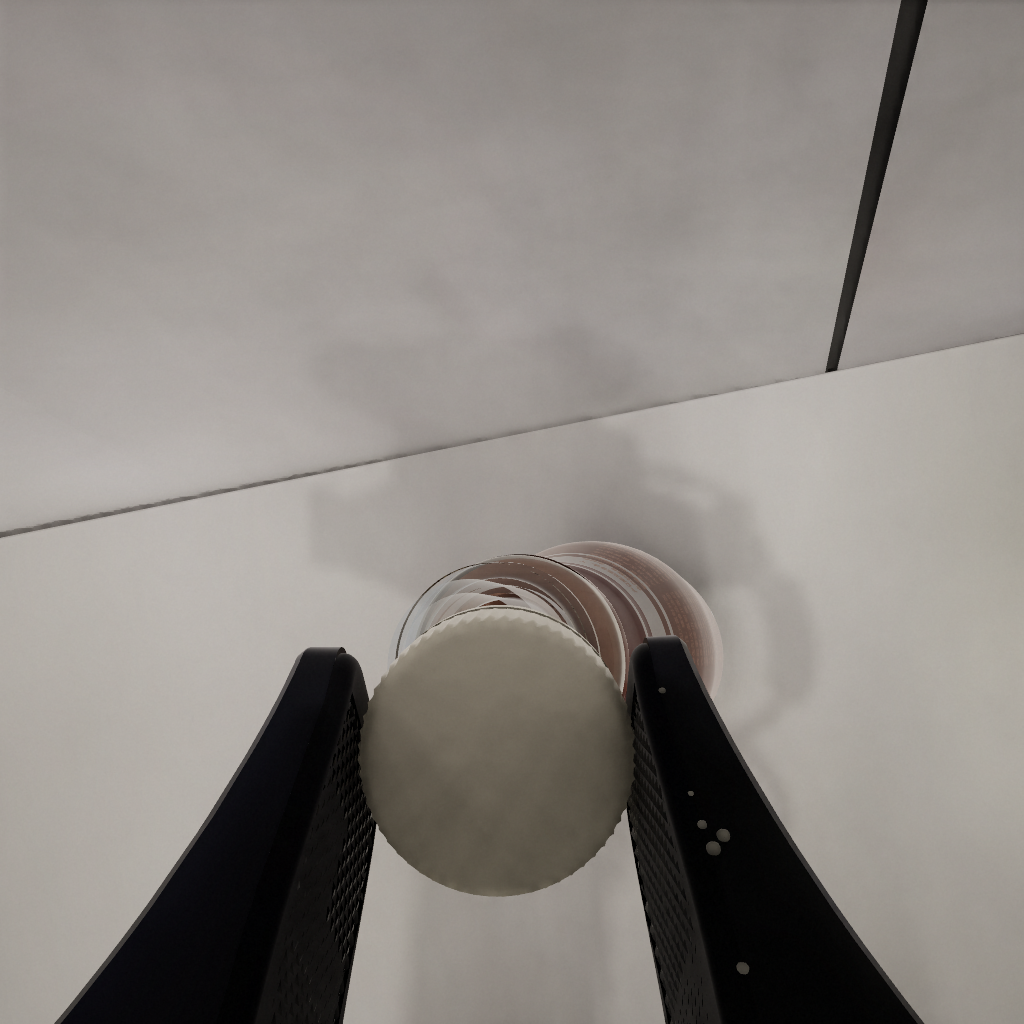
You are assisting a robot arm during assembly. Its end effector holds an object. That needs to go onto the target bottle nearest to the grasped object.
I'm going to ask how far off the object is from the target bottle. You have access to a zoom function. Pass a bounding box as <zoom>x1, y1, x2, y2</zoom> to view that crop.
<zoom>200, 450, 720, 970</zoom>
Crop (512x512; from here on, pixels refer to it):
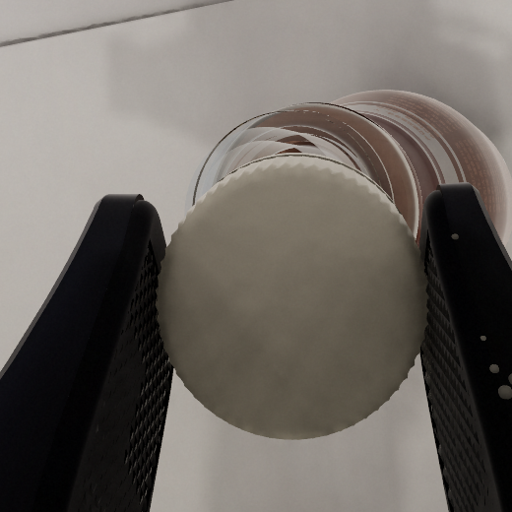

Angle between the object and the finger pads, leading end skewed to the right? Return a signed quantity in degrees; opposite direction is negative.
0

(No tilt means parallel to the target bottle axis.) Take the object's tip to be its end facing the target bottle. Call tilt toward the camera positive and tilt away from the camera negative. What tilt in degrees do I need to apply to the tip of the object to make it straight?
+14°

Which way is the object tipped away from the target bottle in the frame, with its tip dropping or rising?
rising

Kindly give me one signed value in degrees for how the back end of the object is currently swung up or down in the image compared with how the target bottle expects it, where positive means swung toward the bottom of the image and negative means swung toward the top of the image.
+9°

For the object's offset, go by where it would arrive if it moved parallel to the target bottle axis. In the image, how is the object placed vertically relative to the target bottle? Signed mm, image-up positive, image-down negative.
-8.8 mm

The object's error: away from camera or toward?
Toward the camera.
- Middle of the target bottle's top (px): (263, 213)
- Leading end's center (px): (296, 273)
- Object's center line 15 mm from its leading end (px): (291, 302)
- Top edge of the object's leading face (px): (274, 154)
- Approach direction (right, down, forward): [0.29, 0.15, 0.95]
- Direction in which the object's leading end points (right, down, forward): [0.02, 0.04, 1.00]
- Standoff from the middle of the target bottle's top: 9.2 mm
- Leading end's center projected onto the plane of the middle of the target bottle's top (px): (315, 267)
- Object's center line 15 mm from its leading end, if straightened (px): (257, 286)
